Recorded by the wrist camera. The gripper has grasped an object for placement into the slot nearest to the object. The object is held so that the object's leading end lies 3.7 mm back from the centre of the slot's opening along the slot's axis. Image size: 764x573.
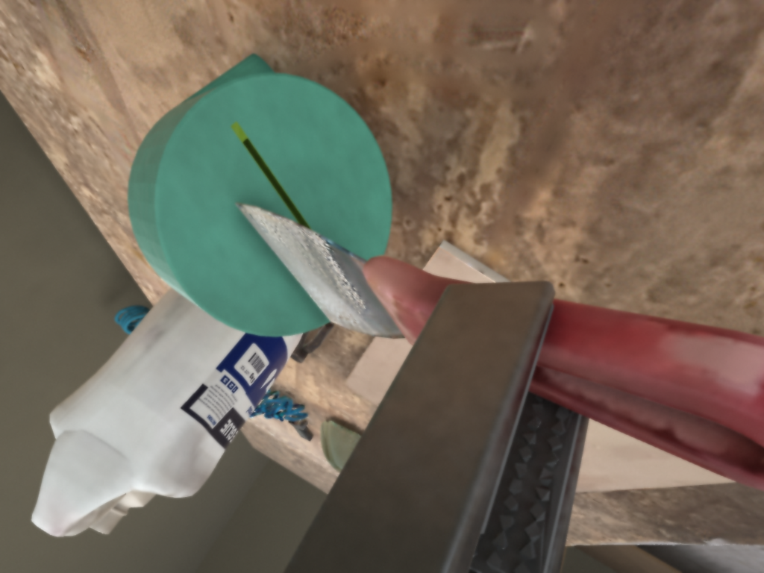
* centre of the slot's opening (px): (296,213)
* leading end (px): (288,267)
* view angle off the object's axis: 26°
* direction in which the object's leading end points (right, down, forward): [-0.59, -0.17, 0.79]
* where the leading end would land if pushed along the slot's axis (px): (284,266)
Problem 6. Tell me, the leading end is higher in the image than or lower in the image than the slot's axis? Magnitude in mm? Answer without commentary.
lower, 27.8 mm
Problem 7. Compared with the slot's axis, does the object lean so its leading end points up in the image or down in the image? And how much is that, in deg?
down, 1°
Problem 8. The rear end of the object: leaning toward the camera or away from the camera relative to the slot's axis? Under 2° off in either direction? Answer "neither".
toward
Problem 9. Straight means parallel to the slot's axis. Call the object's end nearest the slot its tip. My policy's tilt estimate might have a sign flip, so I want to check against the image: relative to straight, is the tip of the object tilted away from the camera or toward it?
The tip is tilted away from the camera.
